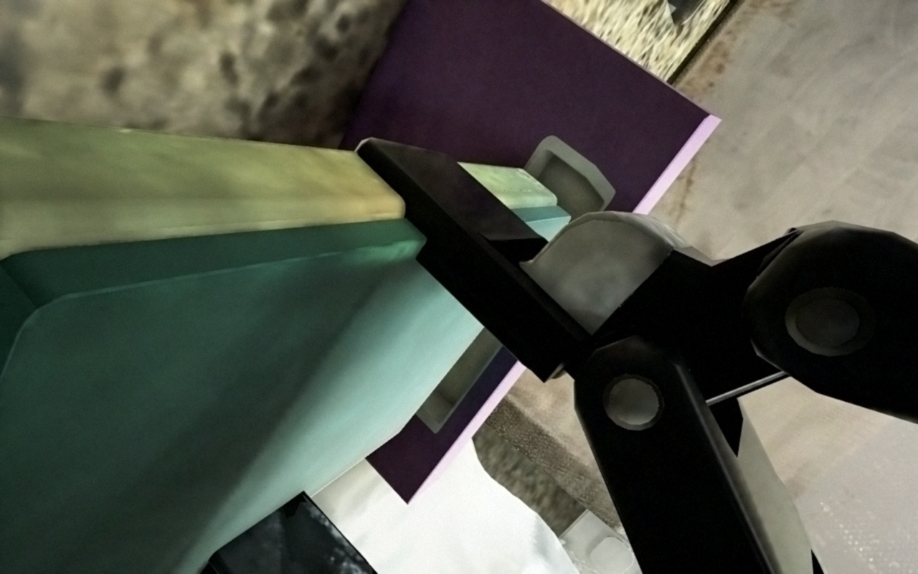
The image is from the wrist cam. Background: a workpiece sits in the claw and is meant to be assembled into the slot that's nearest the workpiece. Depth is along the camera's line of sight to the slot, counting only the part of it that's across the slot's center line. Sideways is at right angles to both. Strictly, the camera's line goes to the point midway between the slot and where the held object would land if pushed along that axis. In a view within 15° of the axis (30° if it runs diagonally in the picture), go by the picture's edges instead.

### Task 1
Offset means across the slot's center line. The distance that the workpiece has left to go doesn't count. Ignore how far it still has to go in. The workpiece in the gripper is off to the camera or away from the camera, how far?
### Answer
Away from the camera, 5.4 mm.

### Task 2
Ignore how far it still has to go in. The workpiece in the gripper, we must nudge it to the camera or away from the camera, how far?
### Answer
To the camera, 5.4 mm.

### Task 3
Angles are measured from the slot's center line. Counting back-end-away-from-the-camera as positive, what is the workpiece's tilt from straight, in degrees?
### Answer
-6.5 degrees

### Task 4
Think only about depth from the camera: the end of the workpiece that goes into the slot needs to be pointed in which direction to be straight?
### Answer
Toward the camera

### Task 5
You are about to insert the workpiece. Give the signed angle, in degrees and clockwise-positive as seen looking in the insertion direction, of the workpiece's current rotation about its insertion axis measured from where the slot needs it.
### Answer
+1.9°
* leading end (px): [455, 310]
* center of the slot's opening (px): [486, 298]
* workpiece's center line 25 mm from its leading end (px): [406, 332]
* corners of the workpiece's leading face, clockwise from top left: [520, 167], [576, 213], [400, 432], [357, 389]
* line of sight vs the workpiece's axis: 26.7°
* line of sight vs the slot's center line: 30.1°
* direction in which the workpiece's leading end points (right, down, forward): [0.41, -0.14, 0.90]
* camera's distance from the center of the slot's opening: 15.3 cm
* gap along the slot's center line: 7.0 mm
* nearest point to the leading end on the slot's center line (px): [473, 303]
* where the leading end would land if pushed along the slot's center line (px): [469, 305]
